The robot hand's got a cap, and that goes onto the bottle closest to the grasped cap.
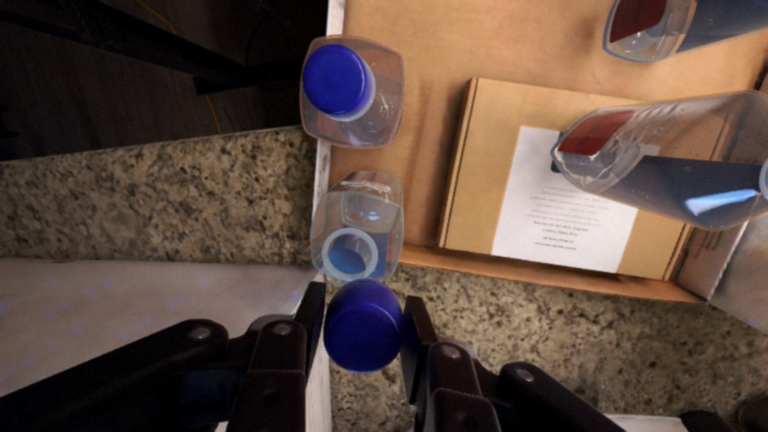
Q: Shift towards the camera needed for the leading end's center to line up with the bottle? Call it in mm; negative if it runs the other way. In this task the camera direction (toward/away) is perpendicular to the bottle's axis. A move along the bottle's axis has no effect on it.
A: +0.1

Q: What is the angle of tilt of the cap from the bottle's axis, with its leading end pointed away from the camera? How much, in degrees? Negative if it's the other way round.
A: +5

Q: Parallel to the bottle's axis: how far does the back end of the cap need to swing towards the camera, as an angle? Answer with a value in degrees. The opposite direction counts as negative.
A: -5

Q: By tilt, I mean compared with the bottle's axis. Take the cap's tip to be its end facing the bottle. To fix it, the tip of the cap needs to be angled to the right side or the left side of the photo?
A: It needs to be angled to the right side.

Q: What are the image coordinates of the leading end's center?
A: (364, 310)

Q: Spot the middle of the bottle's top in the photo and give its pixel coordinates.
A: (344, 268)

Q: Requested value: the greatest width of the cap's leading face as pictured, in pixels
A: 70

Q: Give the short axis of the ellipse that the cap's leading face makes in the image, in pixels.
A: 65

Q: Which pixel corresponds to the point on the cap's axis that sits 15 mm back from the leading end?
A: (363, 329)

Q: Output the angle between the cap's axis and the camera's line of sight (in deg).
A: 28

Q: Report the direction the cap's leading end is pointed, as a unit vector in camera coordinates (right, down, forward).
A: [-0.03, -0.19, 0.98]

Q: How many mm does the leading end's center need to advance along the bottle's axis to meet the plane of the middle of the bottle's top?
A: 32.5 mm

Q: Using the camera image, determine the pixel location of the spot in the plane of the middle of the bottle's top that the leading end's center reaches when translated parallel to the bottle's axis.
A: (371, 276)

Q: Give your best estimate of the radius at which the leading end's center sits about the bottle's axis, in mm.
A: 15.1
